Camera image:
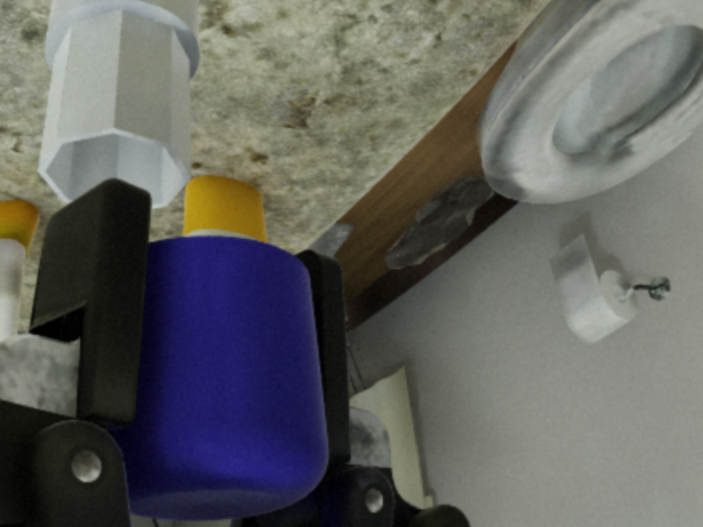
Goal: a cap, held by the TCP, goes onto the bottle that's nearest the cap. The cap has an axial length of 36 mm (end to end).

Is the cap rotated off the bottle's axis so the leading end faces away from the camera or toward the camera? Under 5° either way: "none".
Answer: none

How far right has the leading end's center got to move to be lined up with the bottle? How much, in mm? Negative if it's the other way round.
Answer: -16

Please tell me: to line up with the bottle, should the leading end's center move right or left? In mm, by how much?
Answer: Left, 16 mm

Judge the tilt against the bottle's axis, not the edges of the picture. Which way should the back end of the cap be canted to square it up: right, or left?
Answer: It should be canted left.

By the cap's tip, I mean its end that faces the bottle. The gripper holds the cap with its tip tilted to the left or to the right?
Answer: The tip is tilted to the left.

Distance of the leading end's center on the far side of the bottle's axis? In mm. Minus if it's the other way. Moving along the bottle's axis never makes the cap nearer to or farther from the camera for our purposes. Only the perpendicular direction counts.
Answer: -13

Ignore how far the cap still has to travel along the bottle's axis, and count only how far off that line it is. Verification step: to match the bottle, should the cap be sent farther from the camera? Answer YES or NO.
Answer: YES

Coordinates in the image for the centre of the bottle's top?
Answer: (114, 175)

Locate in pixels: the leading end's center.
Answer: (198, 292)

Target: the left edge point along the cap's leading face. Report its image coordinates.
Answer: (86, 290)

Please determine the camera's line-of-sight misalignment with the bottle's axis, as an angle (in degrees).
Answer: 55°

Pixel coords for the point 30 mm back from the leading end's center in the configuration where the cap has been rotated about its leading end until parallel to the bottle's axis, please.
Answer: (198, 468)

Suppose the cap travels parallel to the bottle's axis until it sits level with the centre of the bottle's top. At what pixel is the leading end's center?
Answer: (197, 139)
